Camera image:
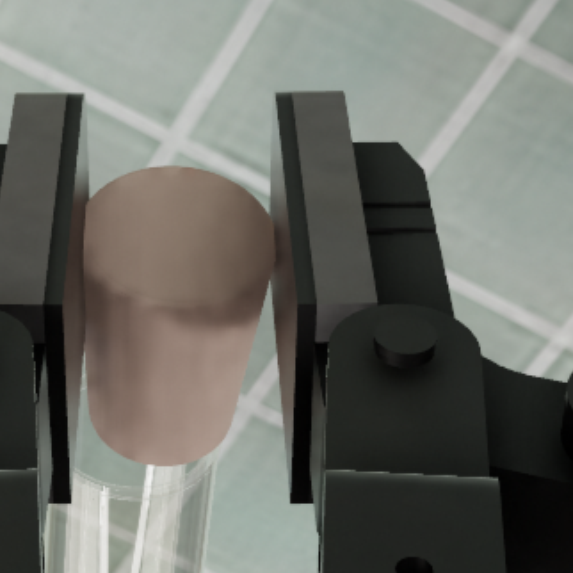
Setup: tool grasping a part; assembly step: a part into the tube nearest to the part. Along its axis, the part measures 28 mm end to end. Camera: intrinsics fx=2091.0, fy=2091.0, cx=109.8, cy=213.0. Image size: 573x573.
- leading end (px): [160, 411]
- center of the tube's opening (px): [132, 427]
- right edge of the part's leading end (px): [233, 418]
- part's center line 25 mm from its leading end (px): [175, 250]
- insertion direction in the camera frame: [-0.05, 0.78, 0.63]
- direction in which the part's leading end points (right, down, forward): [-0.04, 0.70, 0.71]
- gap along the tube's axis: 2.4 mm
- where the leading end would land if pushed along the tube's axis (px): [158, 427]
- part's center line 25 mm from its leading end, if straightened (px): [177, 231]
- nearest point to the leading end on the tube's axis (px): [133, 411]
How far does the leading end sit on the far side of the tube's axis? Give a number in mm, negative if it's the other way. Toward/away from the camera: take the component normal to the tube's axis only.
0.3
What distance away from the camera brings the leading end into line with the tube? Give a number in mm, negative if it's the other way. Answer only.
-0.3
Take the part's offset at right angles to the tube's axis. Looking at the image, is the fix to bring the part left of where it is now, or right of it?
The fix is to bring it left.
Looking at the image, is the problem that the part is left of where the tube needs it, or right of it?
It's right of it.
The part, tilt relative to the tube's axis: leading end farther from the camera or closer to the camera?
farther
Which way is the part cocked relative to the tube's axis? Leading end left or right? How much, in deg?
0°
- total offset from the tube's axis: 2.9 mm
